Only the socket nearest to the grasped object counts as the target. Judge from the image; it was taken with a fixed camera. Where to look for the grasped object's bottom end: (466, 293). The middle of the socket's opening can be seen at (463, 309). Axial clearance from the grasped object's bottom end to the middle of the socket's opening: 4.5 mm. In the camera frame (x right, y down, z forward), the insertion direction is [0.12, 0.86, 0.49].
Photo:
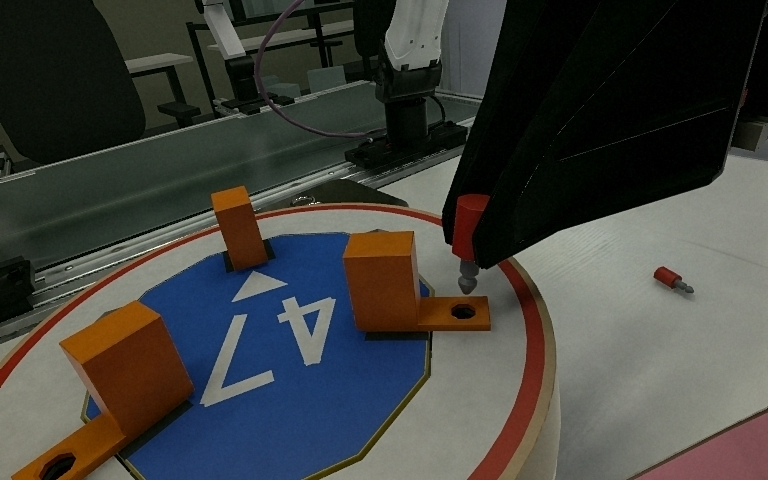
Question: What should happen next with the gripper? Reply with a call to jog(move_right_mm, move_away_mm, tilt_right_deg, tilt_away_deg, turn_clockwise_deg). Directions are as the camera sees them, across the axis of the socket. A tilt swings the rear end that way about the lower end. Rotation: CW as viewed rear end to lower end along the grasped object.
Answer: jog(-1.1, -2.6, -8, -3, 0)
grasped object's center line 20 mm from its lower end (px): (473, 237)
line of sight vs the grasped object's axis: 56°
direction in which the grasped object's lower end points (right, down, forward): [-0.03, 0.88, 0.47]
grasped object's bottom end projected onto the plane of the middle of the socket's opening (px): (466, 304)
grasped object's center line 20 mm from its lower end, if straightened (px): (464, 238)
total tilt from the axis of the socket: 9°
